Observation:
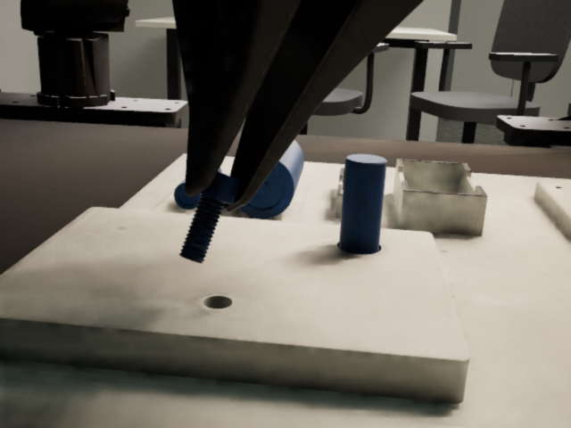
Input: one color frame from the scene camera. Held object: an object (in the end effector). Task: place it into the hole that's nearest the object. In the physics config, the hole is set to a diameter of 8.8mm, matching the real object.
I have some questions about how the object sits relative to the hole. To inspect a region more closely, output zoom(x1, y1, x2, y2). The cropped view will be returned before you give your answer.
zoom(100, 140, 290, 330)
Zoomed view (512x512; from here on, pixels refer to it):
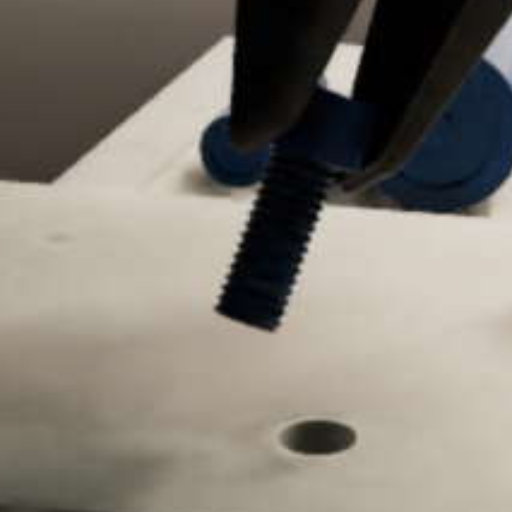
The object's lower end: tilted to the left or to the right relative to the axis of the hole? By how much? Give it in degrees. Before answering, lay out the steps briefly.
Lower end at [245, 321]
20 mm back along its center line: [306, 155]
If it were straight, that would be at [244, 152]
The difference has a component of 61.2 px to the right
At about 9.02 px/mm, that's 61.2 / 9.02 = 6.8 mm
Its top leans asin(6.8 / 20) = 20° that way, so its lower end points to the left
Answer: 20° left
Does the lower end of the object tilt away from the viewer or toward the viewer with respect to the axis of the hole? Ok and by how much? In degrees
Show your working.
If it were straight, the object would be seen about 68° from end-on
It's seen about 84° from end-on
Its top leans 84 - 68 = 16° away from the viewer, so its lower end points toward the viewer
Answer: 16° toward
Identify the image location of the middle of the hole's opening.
[317, 436]
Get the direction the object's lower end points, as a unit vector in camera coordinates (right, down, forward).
[-0.34, 0.94, 0.00]
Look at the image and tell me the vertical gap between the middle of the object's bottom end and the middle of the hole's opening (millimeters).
14.5
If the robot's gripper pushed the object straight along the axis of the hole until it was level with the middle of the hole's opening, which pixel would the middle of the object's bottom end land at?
[246, 436]
